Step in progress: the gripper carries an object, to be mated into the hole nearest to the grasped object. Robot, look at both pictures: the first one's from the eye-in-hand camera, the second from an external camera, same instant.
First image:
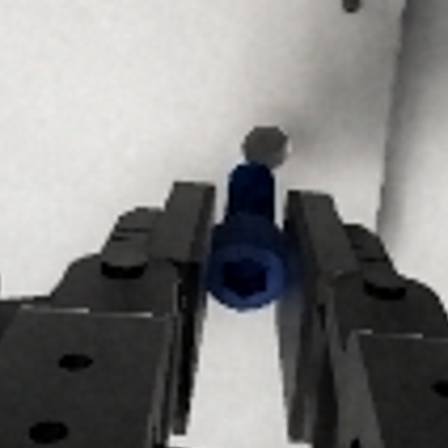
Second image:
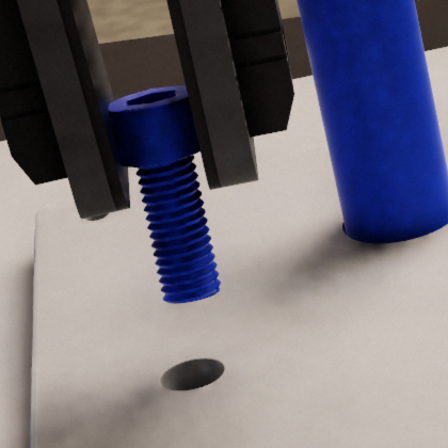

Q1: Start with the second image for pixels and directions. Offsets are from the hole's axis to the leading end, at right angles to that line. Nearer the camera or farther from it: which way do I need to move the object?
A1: Nearer the camera.
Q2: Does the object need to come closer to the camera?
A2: Yes.
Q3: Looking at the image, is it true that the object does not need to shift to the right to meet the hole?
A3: Yes
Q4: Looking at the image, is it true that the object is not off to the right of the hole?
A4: No
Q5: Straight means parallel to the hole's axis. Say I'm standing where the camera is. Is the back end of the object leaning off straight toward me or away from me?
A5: Away
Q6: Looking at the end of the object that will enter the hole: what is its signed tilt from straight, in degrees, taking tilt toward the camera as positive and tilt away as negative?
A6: 11°
